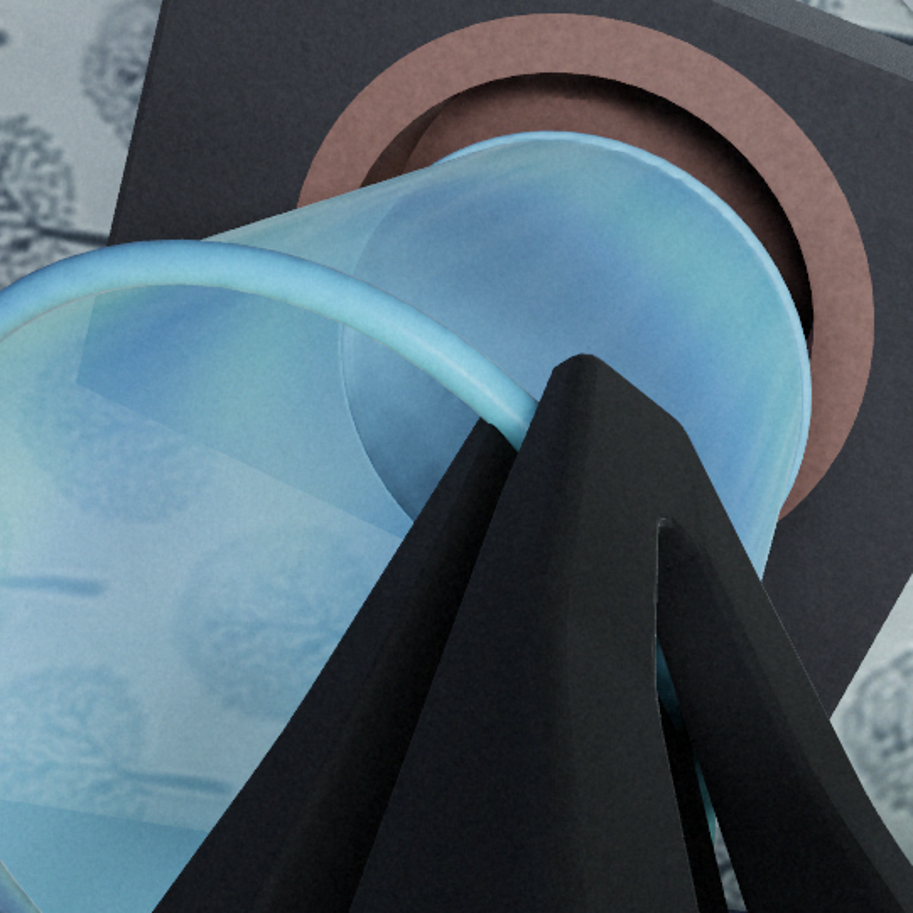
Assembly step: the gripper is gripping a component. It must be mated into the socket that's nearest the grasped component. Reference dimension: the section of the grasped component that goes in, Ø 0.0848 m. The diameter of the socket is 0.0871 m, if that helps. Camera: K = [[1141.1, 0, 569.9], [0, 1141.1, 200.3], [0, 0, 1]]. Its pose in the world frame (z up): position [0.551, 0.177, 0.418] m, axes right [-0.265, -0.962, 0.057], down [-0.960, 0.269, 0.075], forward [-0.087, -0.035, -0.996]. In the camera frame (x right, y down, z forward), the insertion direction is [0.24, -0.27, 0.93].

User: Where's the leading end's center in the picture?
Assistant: (562, 374)

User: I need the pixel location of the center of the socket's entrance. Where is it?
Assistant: (564, 314)

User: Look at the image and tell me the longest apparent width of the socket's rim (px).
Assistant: 489 px

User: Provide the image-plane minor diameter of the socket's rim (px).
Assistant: 441 px

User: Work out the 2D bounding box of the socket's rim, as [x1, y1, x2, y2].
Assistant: [337, 73, 812, 531]

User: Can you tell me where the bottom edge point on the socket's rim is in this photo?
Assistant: (564, 530)

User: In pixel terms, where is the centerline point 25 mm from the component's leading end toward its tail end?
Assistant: (510, 428)

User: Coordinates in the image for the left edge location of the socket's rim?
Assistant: (338, 294)

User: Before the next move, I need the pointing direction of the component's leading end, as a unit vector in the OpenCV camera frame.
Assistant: [0.31, -0.19, 0.93]

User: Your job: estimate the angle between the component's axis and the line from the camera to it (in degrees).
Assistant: 27°

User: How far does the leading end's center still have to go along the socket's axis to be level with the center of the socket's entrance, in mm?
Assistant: 9.3 mm

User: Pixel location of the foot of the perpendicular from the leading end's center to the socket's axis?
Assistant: (551, 334)

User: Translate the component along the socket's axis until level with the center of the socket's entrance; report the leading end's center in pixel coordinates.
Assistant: (574, 353)

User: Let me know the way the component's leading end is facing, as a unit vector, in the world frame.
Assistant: [0.02, -0.38, -0.93]

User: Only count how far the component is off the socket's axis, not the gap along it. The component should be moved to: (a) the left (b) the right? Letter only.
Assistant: a

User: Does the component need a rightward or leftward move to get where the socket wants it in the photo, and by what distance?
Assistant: Leftward, 1.9 mm

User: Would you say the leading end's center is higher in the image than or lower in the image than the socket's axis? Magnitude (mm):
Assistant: Lower, 7.2 mm

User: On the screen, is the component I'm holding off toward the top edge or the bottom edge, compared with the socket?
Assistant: bottom

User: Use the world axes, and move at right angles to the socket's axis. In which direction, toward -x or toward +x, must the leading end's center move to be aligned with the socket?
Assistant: +x

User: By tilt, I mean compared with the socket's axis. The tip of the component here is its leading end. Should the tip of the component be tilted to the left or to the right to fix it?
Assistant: The tip should be tilted to the left.

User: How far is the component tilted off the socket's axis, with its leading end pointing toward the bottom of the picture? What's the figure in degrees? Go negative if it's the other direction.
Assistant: +5

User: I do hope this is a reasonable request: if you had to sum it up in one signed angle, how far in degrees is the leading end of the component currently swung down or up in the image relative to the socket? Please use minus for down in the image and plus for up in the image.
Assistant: -5°
